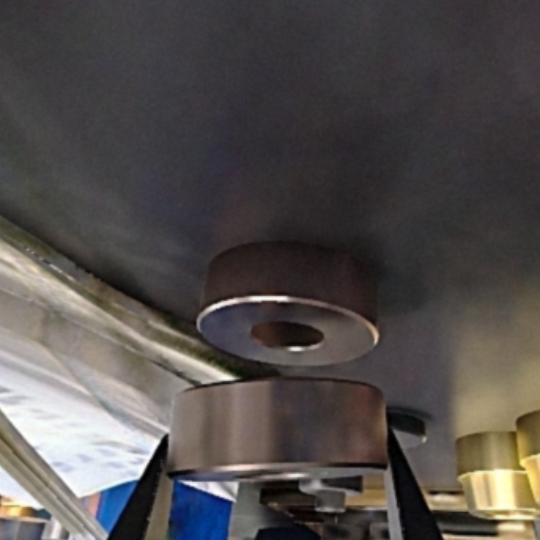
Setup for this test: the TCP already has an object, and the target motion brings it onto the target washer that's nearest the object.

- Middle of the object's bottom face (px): (279, 396)
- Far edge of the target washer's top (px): (284, 365)
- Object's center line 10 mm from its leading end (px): (279, 453)
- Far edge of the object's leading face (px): (276, 411)
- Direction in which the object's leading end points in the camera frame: [-0.04, -0.88, 0.48]
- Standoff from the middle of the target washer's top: 15.8 mm
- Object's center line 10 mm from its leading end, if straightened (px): (273, 452)
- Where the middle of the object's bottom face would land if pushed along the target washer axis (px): (287, 317)

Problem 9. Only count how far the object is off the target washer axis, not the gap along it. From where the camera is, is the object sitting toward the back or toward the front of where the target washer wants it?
front

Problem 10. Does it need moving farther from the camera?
Yes.

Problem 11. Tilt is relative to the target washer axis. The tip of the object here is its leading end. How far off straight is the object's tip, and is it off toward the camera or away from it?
6.1°, toward the camera

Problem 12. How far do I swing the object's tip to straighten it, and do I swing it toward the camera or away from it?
6.1°, away from the camera
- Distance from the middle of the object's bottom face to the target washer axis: 11.0 mm
